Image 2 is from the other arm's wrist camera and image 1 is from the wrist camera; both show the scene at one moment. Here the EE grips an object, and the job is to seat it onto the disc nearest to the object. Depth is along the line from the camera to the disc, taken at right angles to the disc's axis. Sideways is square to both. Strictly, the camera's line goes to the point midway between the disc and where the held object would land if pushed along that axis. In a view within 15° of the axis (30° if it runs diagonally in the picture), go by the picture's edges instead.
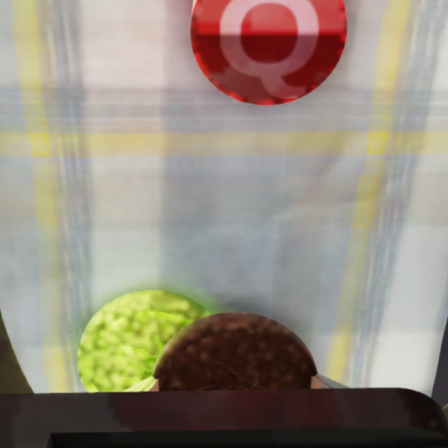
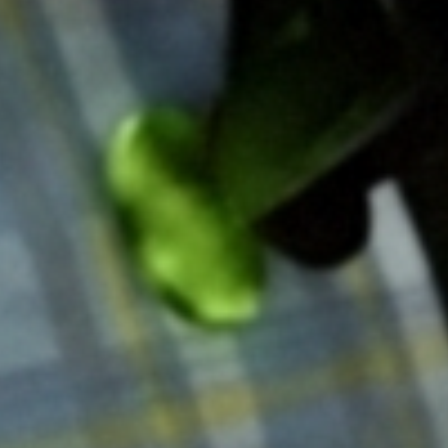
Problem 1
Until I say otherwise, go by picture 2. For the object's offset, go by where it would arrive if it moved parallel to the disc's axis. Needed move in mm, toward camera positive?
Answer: 25.1 mm

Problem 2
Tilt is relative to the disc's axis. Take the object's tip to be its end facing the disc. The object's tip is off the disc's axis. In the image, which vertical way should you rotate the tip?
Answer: Up
